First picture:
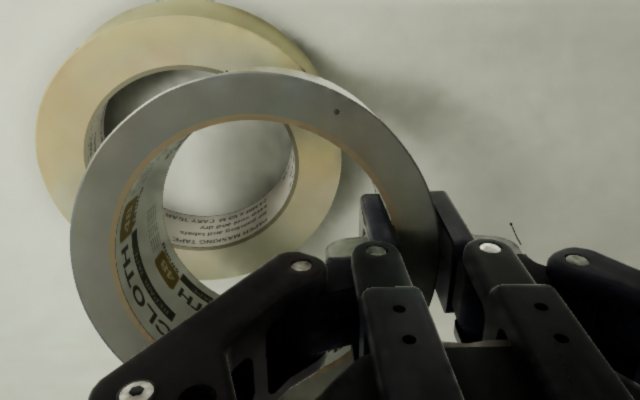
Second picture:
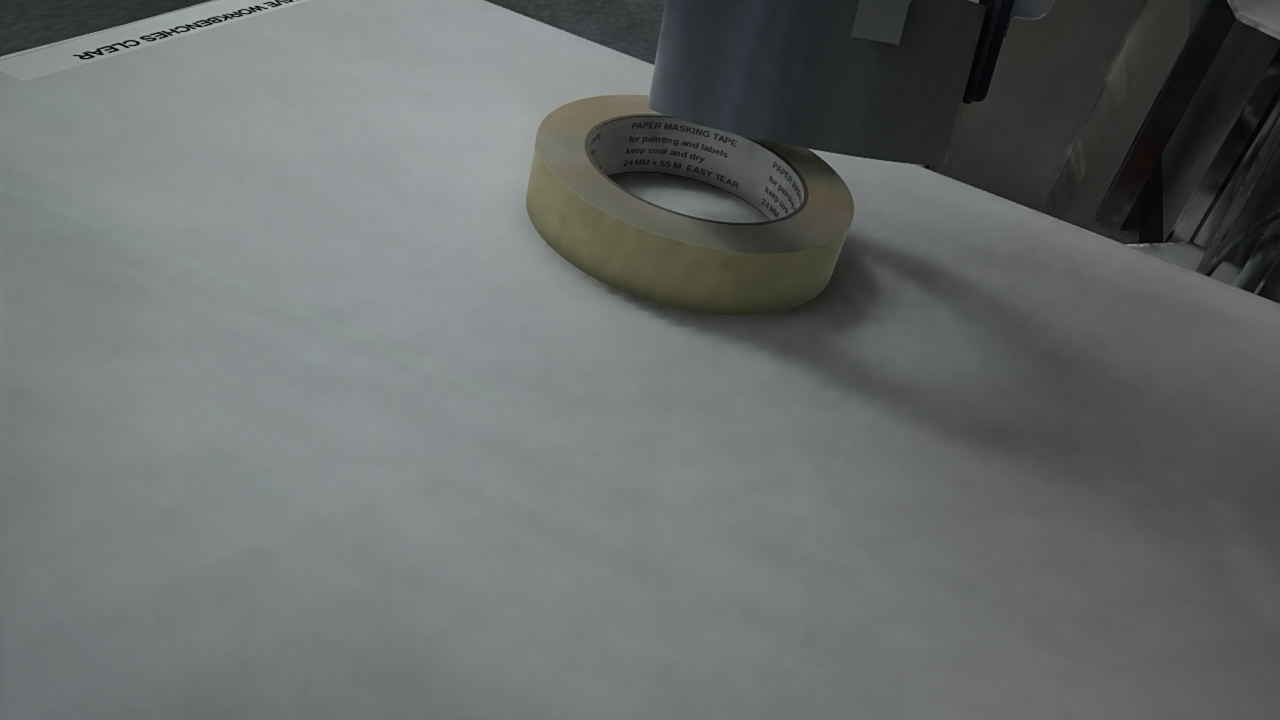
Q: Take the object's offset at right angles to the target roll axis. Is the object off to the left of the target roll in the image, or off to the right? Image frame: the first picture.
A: It's off to the right.
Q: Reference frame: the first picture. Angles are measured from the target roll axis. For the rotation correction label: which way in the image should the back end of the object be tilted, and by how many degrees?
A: Right, 6.8°
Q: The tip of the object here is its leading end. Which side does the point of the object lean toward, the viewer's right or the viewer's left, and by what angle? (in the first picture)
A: The viewer's right, 6.8°
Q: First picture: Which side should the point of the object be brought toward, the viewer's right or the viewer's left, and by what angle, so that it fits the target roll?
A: The viewer's left, 6.8°
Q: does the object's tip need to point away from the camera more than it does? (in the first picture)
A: no
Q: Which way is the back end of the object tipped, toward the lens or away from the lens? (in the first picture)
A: Toward the lens
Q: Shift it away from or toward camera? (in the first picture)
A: Toward
